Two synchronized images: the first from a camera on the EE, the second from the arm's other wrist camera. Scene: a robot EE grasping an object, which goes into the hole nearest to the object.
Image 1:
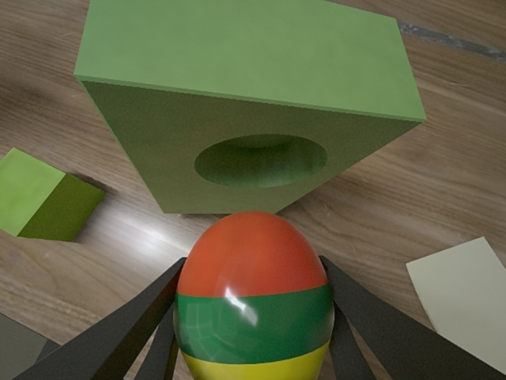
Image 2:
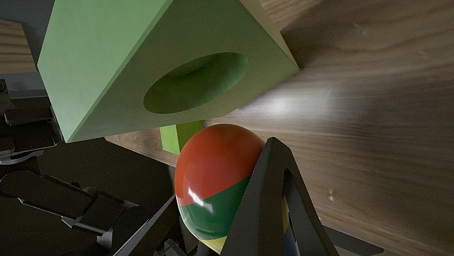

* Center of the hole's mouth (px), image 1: (260, 168)
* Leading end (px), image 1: (249, 212)
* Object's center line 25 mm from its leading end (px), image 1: (252, 272)
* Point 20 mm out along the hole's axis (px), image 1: (262, 208)
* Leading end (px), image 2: (204, 128)
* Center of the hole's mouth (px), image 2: (199, 89)
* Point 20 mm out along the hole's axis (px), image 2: (214, 119)
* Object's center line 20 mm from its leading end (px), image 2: (219, 160)
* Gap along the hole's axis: 22 mm
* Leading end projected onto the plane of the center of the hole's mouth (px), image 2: (189, 95)
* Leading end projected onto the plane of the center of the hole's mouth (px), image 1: (247, 165)
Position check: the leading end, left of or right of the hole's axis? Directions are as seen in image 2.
Left
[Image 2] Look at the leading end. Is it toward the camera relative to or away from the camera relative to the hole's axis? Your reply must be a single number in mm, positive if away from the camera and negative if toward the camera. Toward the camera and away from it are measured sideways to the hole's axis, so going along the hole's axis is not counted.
+2
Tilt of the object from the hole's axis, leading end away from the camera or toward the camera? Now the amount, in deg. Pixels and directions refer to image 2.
0°
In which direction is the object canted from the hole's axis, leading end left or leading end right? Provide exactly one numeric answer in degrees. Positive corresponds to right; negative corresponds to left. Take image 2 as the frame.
-1
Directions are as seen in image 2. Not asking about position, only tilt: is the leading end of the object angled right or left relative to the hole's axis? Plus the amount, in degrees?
1° left
